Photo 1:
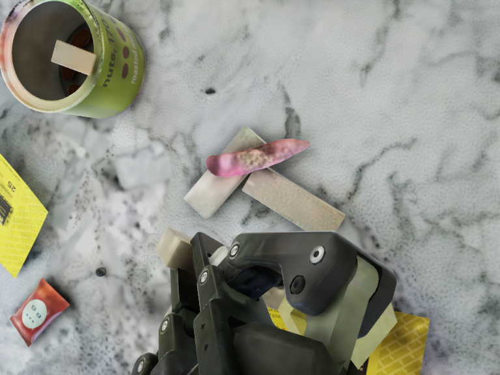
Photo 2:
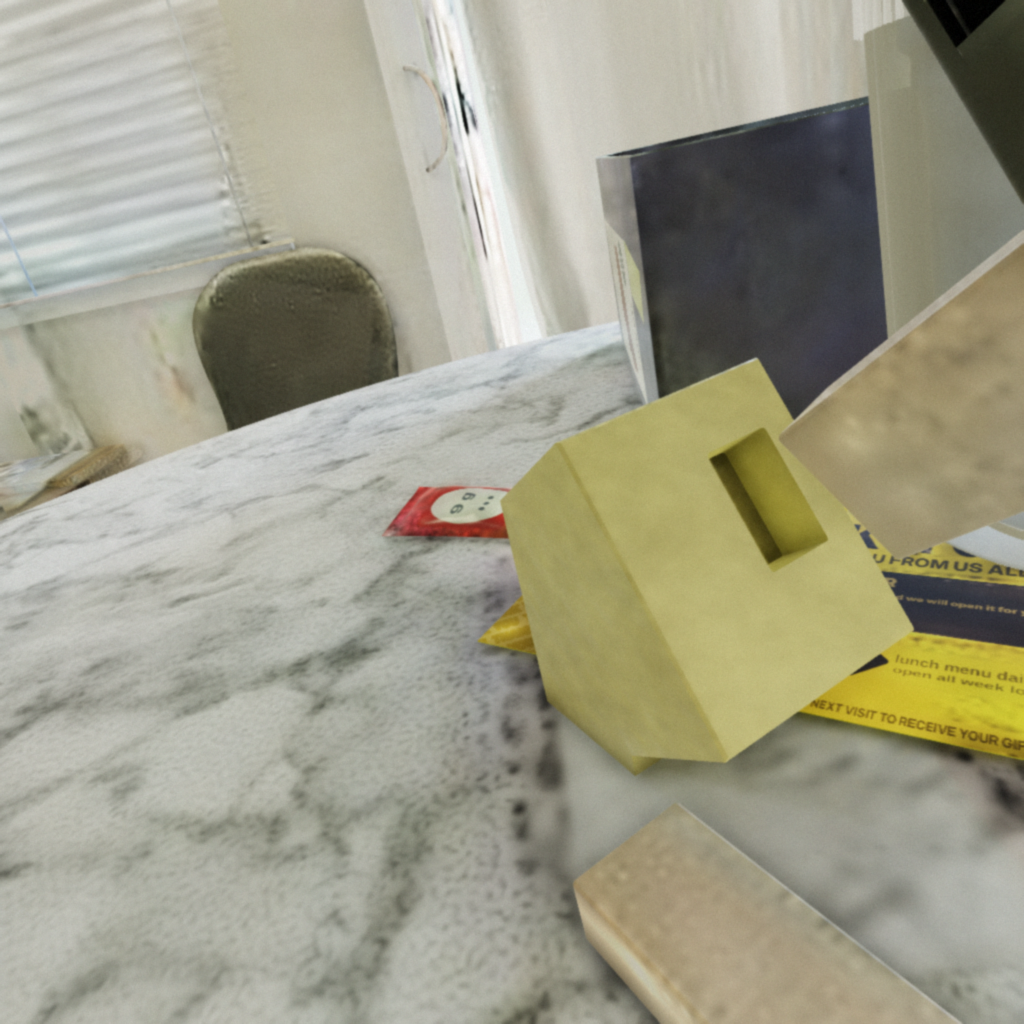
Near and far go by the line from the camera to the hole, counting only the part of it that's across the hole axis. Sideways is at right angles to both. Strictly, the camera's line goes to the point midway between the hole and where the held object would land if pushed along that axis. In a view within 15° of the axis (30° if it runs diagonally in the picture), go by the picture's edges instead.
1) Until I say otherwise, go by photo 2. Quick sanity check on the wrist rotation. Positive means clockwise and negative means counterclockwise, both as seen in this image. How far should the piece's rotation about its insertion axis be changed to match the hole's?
14.3°
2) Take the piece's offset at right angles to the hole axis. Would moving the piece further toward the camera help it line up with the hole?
No
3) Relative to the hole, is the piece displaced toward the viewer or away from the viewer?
Toward the viewer
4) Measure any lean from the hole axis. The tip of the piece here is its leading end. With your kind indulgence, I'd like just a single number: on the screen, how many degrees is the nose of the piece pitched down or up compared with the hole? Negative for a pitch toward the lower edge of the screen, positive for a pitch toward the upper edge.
-4.8°
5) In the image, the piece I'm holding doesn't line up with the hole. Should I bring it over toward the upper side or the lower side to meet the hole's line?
upper
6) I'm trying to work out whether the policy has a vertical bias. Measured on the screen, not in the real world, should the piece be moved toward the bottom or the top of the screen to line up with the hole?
Top
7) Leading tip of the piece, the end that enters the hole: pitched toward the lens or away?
Away
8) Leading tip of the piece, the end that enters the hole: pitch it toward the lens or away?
Toward the lens
